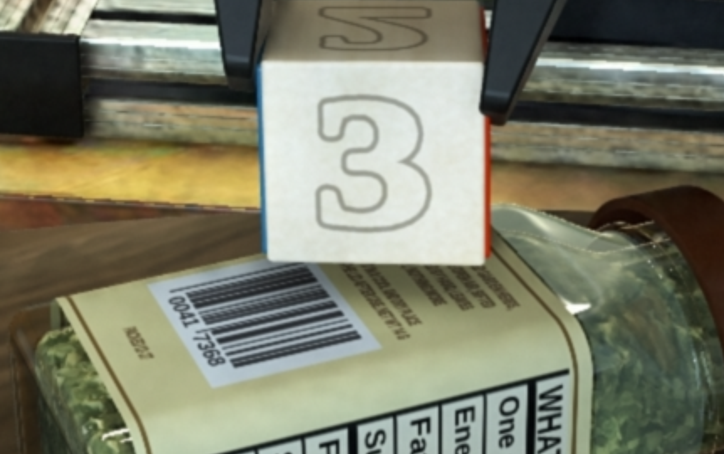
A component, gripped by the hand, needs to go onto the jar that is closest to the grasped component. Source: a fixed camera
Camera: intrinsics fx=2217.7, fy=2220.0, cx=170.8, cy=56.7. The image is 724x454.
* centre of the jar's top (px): [369, 297]
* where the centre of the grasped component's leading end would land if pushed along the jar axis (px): [376, 249]

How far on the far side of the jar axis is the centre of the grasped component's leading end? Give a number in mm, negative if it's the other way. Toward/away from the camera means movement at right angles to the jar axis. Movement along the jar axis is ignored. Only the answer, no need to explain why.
+13.5

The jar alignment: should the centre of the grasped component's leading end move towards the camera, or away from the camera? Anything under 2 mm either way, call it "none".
towards
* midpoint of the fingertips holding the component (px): [374, 103]
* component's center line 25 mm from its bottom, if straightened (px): [379, 67]
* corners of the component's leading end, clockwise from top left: [275, 184], [485, 187], [489, 267], [260, 263]
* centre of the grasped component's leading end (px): [377, 224]
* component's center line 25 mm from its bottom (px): [377, 59]
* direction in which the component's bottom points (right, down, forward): [0.03, 0.95, 0.32]
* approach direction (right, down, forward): [0.03, 0.90, 0.43]
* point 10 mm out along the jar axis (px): [370, 235]

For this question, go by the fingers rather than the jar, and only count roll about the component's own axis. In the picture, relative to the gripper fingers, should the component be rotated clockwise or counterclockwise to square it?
It should be rotated clockwise.

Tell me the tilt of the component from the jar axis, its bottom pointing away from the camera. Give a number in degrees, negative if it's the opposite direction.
-7
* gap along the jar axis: 4.1 mm
